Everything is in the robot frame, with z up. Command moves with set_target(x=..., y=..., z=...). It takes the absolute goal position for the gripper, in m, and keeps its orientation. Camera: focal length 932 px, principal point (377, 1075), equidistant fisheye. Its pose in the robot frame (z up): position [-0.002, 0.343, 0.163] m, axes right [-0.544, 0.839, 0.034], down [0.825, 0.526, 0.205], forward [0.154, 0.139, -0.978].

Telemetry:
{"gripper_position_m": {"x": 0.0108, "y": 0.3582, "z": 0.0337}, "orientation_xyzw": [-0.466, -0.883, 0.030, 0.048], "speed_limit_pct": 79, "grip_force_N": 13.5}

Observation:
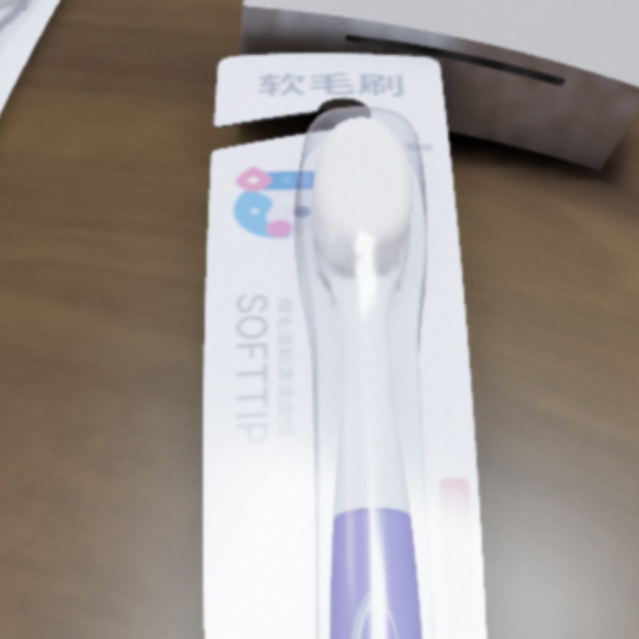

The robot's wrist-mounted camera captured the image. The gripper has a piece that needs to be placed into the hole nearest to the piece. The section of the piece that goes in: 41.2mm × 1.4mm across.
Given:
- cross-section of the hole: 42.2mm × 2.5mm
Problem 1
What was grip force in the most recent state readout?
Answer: 13.5 N

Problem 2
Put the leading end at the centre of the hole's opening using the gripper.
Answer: set_target(x=-0.0028, y=0.3778, z=0.0336)
